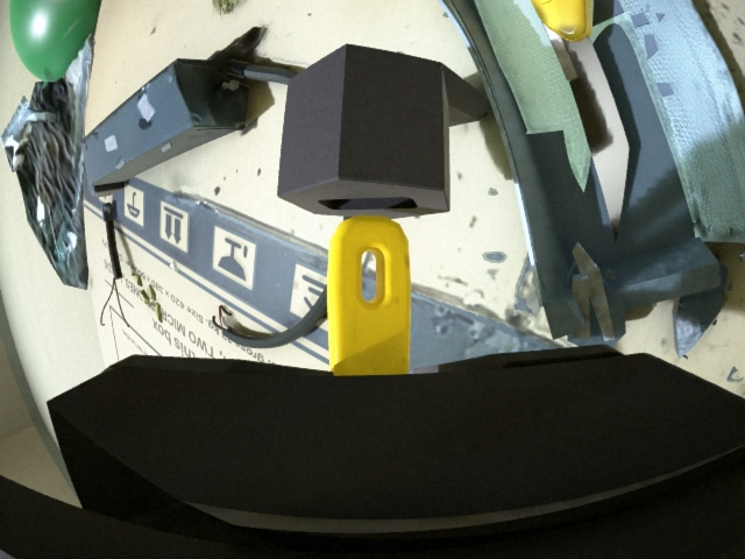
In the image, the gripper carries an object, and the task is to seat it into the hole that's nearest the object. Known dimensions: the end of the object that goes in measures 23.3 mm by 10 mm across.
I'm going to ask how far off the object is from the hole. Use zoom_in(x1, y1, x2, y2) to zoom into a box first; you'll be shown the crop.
zoom_in(260, 170, 510, 420)
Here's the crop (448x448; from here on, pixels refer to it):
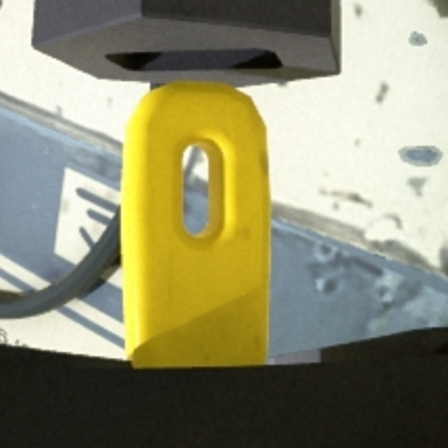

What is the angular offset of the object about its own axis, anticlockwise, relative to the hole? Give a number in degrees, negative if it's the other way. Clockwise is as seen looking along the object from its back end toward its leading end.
-31

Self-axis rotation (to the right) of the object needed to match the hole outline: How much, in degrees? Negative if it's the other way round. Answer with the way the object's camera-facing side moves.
-31

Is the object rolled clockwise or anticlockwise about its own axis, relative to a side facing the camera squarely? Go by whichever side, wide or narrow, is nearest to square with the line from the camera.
Clockwise

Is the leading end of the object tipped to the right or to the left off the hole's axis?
Left

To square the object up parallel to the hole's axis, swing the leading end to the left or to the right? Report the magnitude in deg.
2° right

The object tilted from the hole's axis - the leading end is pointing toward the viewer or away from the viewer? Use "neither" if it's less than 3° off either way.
neither
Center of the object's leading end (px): (195, 84)
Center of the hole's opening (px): (194, 60)
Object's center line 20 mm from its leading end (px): (196, 205)
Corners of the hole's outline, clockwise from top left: (97, 54), (272, 48), (286, 69), (130, 72)
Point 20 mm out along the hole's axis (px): (190, 181)
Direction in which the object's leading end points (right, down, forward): [0.00, -1.00, 0.01]
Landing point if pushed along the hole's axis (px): (196, 61)
